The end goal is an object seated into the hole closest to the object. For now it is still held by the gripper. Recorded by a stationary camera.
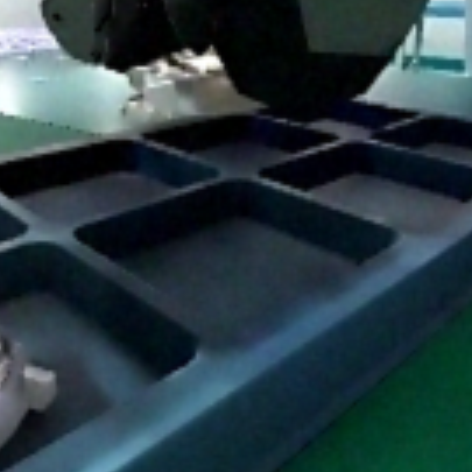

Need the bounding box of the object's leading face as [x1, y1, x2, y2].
[153, 76, 293, 118]

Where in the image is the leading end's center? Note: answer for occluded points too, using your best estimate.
[223, 95]

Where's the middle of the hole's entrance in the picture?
[237, 233]

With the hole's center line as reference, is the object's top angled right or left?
left

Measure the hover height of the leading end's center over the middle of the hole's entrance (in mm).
33.8

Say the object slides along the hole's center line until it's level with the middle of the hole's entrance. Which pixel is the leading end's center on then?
[224, 217]

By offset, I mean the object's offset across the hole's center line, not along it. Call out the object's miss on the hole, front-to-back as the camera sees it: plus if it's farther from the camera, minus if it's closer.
+10.2 mm

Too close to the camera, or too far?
Too far.

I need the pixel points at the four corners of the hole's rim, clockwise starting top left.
[64, 231], [239, 176], [408, 234], [233, 335]

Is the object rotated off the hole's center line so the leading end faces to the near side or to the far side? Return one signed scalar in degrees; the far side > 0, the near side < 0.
5

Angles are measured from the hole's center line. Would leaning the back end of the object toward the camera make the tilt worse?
Yes

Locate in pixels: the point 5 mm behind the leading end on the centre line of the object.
[220, 76]
